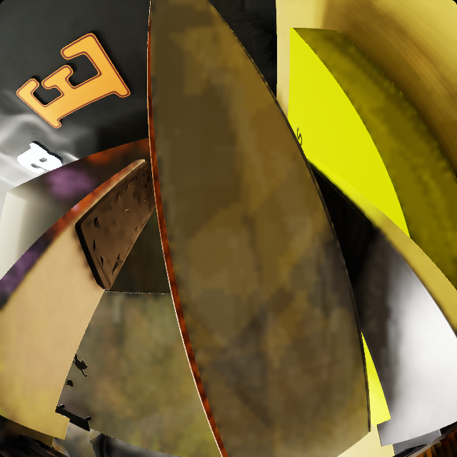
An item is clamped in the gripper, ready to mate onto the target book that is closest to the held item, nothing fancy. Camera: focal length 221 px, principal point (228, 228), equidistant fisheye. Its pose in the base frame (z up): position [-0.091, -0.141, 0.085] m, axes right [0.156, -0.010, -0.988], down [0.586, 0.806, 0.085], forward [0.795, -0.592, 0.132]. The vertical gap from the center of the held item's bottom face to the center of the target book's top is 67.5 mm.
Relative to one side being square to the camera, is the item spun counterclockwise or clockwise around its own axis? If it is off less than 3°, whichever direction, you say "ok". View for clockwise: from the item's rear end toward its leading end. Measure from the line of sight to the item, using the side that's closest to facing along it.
Counterclockwise

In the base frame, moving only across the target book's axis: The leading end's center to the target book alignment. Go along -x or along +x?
+x

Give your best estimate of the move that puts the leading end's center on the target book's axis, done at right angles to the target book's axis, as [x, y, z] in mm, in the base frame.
[22.7, 10.1, 0.0]

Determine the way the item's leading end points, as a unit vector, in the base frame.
[0.30, -0.31, -0.90]

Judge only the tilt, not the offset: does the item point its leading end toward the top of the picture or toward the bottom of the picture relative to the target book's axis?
Up

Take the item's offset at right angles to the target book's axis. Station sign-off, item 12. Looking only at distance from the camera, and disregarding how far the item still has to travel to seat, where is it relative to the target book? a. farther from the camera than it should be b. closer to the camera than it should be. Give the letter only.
b

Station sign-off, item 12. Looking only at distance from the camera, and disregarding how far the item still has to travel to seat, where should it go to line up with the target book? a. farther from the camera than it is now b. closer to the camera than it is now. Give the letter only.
a

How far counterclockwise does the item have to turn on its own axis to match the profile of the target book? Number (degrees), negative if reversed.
+7

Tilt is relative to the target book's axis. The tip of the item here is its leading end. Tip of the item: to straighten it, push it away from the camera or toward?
Toward

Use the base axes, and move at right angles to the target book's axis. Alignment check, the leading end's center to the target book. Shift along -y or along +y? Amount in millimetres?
10.1 mm +y

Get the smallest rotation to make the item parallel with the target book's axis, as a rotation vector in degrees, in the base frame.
[19, 17, 0]

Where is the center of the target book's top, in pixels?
(318, 213)

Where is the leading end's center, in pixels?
(217, 188)

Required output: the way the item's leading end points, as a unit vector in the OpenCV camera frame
[0.94, -0.16, 0.30]

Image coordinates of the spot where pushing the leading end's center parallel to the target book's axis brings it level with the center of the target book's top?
(319, 179)

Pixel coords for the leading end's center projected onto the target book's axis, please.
(223, 221)

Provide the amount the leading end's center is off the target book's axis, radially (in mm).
24.8
